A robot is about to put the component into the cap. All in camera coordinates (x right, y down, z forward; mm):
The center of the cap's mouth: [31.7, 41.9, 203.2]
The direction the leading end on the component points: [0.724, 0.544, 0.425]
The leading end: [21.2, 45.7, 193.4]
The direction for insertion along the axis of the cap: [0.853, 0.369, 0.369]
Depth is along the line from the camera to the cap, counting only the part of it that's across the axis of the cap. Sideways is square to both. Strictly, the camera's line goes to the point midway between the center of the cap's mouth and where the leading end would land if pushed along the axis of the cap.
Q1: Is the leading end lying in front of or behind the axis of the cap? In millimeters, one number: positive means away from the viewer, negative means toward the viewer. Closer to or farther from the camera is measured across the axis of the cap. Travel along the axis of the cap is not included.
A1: -4.7
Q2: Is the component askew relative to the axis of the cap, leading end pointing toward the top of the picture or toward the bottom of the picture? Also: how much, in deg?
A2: 11.3 degrees down
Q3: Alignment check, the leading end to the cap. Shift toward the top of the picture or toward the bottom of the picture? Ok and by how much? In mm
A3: 8.6 mm up
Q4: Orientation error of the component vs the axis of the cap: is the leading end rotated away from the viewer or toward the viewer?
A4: away
